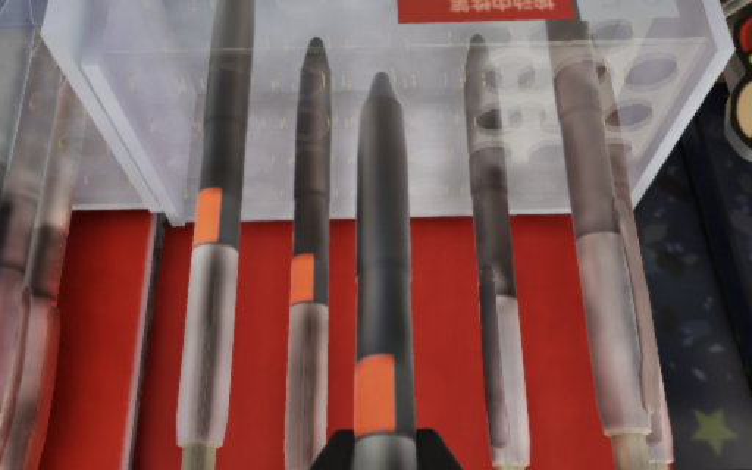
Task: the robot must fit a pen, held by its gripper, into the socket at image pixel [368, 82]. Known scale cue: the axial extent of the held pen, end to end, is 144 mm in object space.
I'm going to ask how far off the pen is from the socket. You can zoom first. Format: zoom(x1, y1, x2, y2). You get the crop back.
zoom(260, 0, 480, 220)
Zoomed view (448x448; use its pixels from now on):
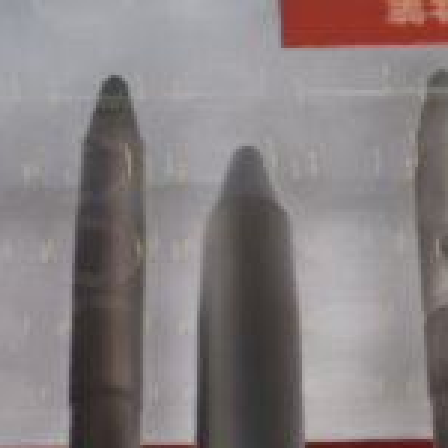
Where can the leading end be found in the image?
(247, 153)
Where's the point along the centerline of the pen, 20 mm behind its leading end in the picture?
(248, 274)
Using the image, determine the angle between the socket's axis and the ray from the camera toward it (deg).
49.5 degrees
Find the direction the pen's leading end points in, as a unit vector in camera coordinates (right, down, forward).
[0.00, -0.79, 0.61]
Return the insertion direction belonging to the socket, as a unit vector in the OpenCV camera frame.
[-0.02, -0.88, 0.47]
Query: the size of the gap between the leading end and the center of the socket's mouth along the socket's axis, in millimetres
2.6 mm
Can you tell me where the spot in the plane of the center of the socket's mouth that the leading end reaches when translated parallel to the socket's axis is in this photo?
(246, 136)
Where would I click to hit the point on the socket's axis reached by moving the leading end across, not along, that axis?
(220, 184)
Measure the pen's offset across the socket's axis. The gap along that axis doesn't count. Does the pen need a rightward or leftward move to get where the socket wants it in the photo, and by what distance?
Leftward, 3.2 mm
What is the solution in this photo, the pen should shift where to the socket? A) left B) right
A
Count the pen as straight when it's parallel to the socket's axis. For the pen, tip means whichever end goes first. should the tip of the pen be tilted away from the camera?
no
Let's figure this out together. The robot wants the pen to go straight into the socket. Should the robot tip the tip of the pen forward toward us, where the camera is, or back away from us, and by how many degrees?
Forward toward us, 9.6 degrees.
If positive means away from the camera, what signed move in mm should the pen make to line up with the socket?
+5.2 mm
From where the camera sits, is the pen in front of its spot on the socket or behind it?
in front
